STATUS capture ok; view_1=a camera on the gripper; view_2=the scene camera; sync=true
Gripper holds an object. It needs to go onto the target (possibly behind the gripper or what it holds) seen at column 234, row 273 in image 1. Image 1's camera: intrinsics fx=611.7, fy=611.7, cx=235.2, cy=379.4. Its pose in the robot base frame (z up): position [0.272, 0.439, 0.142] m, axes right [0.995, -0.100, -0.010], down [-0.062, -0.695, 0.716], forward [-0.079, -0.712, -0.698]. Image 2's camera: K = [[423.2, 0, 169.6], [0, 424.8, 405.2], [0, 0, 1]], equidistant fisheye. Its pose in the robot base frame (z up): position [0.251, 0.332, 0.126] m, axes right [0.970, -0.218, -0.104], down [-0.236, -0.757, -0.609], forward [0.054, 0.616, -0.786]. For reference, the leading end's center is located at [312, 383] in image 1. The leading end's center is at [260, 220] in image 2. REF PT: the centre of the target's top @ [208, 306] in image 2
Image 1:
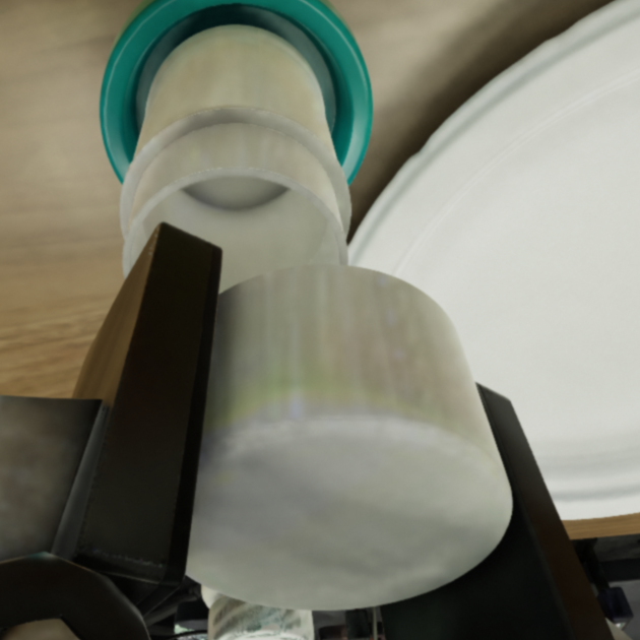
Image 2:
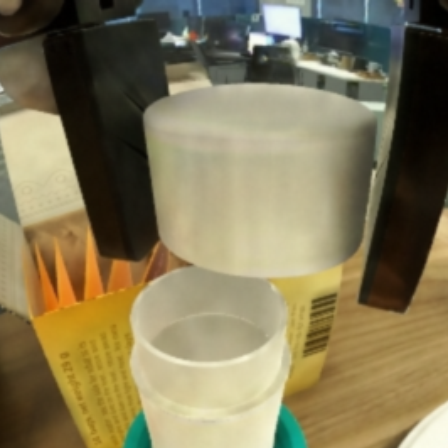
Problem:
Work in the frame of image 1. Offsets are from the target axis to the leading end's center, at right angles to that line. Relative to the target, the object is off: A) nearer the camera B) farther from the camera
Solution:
B
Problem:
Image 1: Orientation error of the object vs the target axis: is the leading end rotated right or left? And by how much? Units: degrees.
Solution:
1° right
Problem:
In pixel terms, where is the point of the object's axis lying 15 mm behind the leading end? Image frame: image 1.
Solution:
[322, 495]
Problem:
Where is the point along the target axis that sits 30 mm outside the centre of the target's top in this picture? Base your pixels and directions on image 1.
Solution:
[230, 457]
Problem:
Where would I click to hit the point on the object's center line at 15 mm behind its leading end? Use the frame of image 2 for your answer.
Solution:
[260, 131]
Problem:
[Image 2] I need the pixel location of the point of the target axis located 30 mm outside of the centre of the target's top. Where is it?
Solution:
[197, 151]
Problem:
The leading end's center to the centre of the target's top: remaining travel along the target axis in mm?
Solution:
18.0 mm
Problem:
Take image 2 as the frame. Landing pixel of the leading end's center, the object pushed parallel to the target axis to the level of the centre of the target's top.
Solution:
[257, 306]
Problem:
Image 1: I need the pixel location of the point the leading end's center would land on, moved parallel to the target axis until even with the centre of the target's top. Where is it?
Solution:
[301, 286]
